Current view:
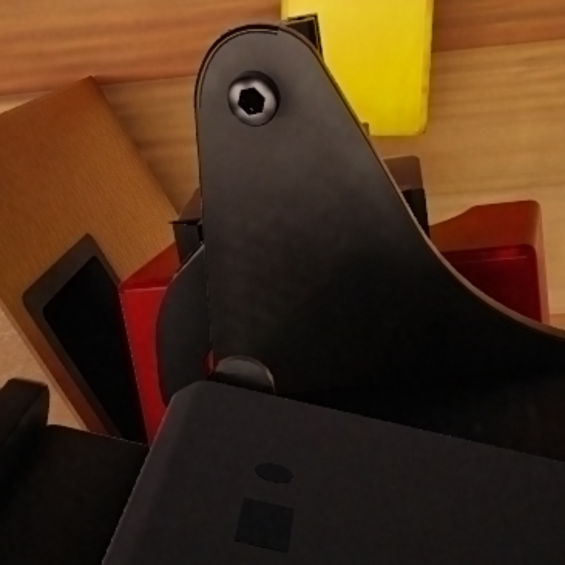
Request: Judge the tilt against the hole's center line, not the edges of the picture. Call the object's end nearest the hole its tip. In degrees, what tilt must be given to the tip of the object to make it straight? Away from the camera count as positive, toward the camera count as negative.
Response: -5°

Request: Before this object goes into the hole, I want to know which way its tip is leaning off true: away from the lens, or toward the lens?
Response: Away from the lens

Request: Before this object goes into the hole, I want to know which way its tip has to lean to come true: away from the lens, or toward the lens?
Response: Toward the lens

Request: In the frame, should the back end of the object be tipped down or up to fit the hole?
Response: up

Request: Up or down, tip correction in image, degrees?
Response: Down 23°

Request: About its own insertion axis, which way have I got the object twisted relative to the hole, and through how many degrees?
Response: Clockwise, through 2 degrees.

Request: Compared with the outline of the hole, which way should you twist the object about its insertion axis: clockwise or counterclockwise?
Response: Twist it counterclockwise.
